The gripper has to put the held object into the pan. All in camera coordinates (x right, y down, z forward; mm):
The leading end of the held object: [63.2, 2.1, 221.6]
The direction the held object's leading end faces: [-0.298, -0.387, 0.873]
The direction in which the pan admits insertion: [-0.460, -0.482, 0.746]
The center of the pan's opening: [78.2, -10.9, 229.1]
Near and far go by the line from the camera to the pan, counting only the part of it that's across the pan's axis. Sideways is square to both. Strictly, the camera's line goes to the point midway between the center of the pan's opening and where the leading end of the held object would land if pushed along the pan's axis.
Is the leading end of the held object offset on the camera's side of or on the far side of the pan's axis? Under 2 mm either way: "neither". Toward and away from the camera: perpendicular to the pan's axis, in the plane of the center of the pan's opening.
camera's side
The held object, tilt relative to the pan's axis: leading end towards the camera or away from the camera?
away
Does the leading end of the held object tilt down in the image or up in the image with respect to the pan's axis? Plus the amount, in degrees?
1 degree down
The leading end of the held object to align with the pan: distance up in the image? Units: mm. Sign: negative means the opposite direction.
17
